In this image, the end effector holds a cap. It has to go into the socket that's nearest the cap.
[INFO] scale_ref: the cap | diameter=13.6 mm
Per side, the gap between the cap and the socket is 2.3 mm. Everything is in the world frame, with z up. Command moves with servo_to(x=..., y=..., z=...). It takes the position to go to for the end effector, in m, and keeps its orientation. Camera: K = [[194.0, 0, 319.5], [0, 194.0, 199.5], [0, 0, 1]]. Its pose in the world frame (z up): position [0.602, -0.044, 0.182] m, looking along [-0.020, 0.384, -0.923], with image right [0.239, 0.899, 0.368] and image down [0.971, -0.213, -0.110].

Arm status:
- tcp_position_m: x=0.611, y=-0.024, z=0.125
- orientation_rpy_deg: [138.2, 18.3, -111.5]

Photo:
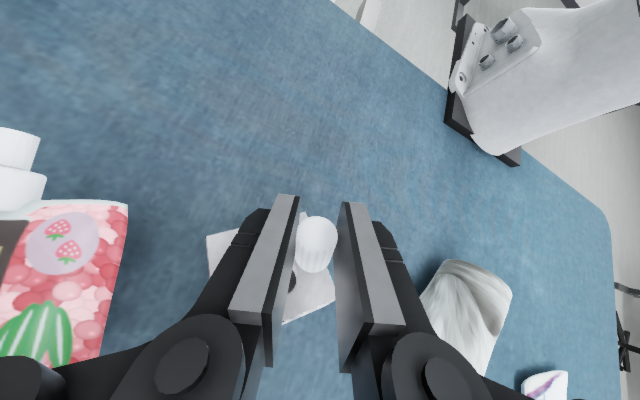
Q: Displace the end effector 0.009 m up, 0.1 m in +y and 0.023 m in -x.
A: servo_to(x=0.588, y=0.076, z=0.134)
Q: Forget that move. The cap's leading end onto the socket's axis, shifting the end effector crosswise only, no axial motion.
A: servo_to(x=0.609, y=-0.037, z=0.123)
